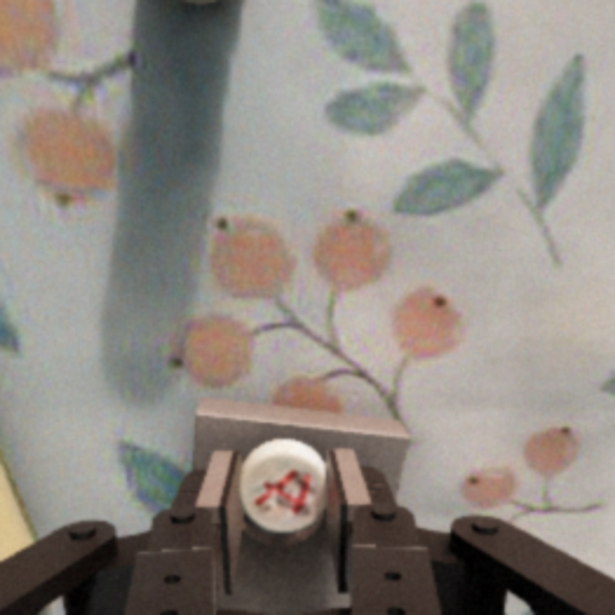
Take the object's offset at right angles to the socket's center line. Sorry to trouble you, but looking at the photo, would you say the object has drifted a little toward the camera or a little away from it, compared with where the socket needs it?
toward
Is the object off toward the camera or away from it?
toward
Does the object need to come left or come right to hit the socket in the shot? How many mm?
Left, 2 mm
